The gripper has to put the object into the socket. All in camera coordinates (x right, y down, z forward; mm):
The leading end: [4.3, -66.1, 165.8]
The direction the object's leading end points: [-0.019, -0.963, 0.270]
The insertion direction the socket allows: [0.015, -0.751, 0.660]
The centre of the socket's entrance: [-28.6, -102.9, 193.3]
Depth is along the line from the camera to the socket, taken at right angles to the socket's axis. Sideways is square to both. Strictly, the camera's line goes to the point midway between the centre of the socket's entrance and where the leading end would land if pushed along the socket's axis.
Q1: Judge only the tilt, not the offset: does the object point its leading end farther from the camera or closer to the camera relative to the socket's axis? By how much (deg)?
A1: 25 degrees closer

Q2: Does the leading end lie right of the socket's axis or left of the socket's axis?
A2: right

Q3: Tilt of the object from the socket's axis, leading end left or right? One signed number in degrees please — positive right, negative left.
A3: -6
